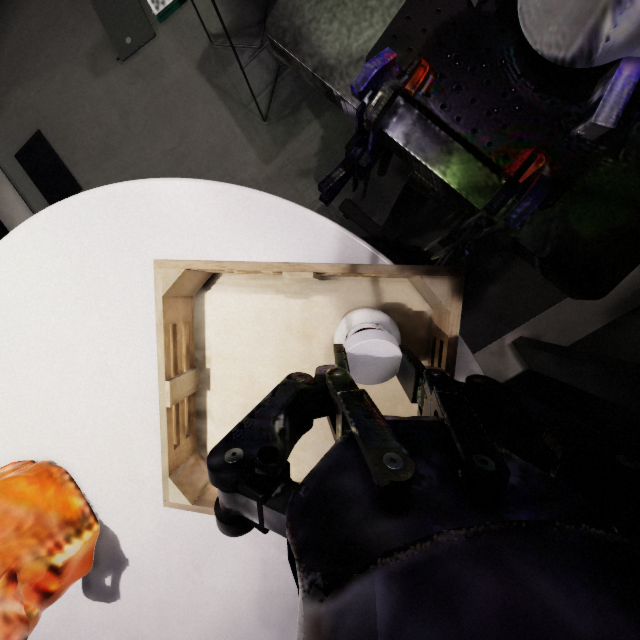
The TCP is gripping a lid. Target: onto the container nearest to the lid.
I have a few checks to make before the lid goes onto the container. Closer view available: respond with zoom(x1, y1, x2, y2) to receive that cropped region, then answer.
zoom(330, 300, 440, 410)
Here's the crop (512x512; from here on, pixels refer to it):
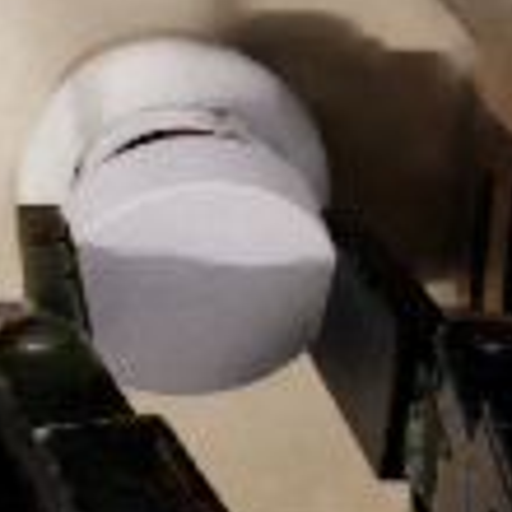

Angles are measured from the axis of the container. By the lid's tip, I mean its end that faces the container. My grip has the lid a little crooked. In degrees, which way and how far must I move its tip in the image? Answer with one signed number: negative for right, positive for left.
-6.5°

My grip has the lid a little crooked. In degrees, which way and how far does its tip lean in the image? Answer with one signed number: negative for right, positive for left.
6.5°

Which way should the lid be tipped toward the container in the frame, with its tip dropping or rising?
dropping

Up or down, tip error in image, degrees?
Up 25.4°
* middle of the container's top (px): [179, 225]
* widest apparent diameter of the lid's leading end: 273 px
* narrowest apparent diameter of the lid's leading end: 207 px
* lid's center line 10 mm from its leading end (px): [195, 292]

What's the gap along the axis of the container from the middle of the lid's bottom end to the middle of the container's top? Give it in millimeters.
Can't tell exactly from nearly end-on: roughly 0 to 18 mm. A side view would settle it.
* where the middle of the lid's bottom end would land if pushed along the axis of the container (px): [178, 226]
